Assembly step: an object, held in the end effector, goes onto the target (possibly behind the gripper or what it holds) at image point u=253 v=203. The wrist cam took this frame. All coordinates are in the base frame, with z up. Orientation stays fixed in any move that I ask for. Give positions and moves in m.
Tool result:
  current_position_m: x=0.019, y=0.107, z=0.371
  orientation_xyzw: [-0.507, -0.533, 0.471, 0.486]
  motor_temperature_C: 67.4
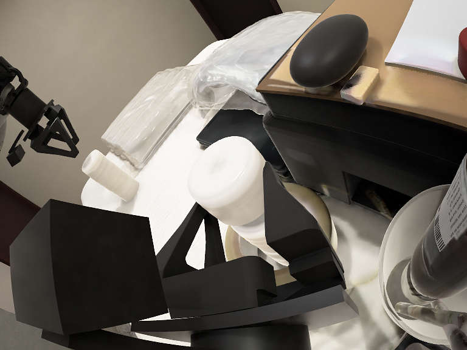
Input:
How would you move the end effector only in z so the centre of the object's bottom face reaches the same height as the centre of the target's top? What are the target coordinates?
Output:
x=0.019, y=0.107, z=0.353
